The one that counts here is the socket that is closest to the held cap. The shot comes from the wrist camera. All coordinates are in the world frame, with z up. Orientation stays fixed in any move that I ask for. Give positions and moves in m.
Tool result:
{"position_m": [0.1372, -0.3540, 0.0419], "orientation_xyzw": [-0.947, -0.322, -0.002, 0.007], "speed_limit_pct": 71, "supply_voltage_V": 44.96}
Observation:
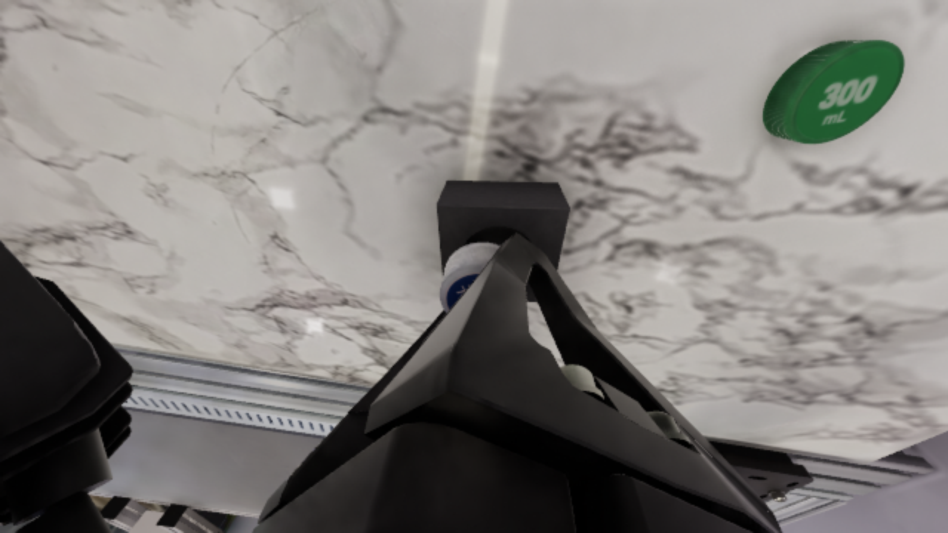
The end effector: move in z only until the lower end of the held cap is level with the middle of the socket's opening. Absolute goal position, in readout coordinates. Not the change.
[0.1372, -0.3540, 0.0307]
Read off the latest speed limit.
71%
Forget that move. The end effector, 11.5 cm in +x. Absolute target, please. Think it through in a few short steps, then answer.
Now at [0.1372, -0.3540, 0.0419]
Move by [0.1150, 0.0000, 0.0000]
x: 0.1372 + 0.1150 = 0.2522
y: -0.3540 + 0.0000 = -0.3540
z: 0.0419 + 0.0000 = 0.0419
Answer: [0.2522, -0.3540, 0.0419]
